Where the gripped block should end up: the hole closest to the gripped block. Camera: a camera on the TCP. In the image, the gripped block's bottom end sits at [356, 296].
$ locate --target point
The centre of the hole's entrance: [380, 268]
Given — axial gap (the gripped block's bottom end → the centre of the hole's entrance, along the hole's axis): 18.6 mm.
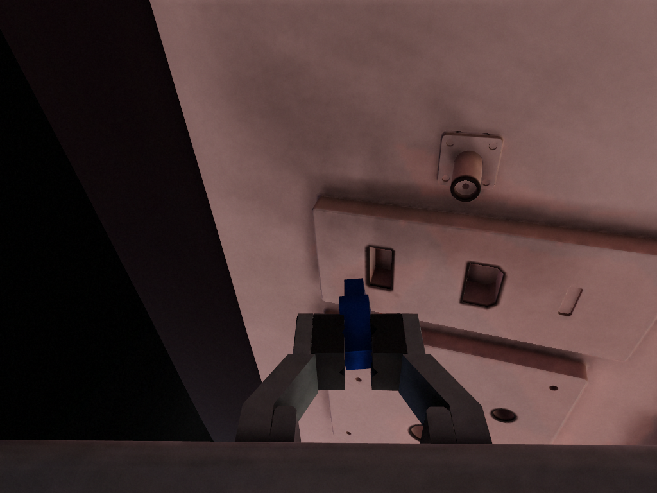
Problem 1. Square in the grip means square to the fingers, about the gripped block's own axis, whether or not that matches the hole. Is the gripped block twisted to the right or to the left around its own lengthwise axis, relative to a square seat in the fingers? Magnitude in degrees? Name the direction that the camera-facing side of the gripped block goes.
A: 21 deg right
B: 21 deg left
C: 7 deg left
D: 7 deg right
C
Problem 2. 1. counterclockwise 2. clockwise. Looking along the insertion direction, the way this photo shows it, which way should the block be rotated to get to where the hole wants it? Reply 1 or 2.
2
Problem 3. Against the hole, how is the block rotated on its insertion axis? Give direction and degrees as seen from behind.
Anticlockwise 6°
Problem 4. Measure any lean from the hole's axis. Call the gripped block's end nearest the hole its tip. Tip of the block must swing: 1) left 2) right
2
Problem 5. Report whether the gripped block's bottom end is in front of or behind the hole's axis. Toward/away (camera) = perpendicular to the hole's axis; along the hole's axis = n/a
In front
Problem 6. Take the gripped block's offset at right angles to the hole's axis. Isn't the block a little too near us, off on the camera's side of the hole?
Yes
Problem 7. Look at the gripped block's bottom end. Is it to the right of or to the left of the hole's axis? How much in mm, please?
Left, 4.7 mm
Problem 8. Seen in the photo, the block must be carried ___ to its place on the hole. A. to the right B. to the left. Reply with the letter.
A
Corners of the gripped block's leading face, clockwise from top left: [344, 279], [363, 277], [368, 312], [351, 314]
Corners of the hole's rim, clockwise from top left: [368, 247], [392, 250], [390, 289], [369, 285]
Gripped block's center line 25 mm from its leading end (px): [359, 358]
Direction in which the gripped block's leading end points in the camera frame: [0.02, -0.66, 0.75]
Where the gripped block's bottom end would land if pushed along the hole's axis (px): [369, 260]
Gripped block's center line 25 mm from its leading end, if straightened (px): [335, 355]
